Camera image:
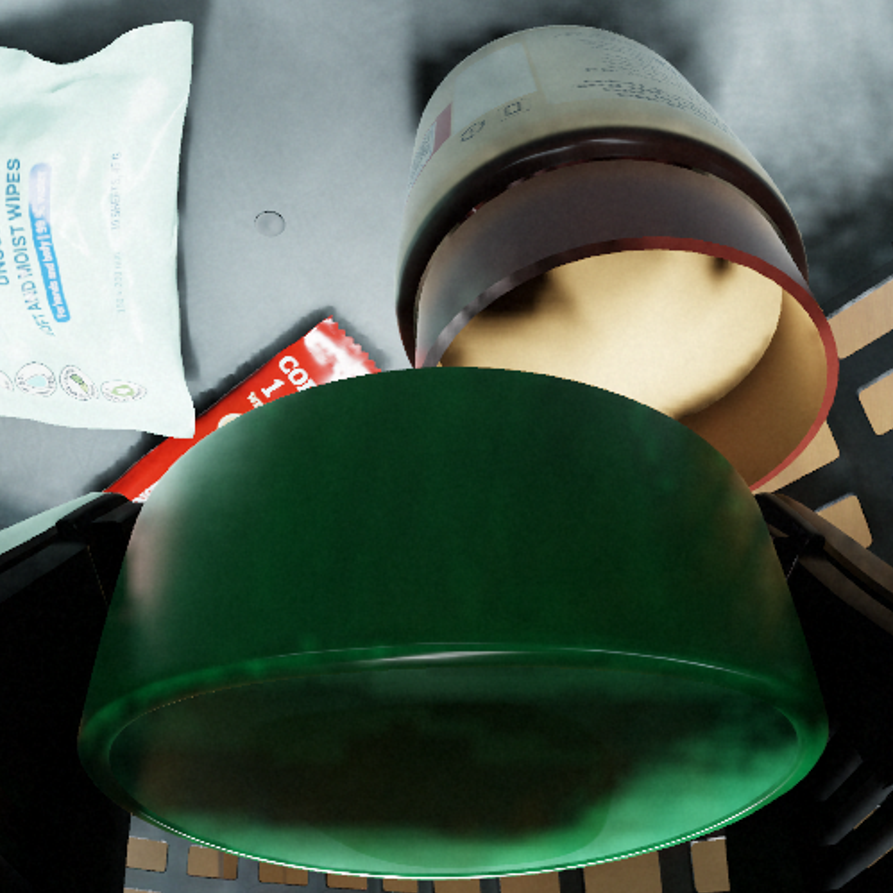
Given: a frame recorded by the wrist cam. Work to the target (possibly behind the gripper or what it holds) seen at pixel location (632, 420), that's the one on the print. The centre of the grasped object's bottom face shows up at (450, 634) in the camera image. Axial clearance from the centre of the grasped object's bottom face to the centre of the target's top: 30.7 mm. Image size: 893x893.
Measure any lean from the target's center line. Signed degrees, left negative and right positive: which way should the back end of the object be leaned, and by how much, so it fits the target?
-3°

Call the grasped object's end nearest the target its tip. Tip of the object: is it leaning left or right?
Left.

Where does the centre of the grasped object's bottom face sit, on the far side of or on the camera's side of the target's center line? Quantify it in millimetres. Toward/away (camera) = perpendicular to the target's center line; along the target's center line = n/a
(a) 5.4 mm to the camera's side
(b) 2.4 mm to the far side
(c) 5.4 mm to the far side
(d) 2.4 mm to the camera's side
a

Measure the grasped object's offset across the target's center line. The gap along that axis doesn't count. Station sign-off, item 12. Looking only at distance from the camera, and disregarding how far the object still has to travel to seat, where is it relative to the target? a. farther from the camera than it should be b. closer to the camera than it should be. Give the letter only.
b

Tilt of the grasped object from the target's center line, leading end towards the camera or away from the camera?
Away

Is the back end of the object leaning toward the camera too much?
Yes

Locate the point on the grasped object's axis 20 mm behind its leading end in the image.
(455, 820)

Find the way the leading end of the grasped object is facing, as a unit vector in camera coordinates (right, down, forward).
[-0.03, -0.79, 0.61]

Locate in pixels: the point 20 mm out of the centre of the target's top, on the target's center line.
(657, 550)

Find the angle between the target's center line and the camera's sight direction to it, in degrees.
51°

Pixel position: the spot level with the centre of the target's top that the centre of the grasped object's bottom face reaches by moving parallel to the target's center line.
(451, 412)
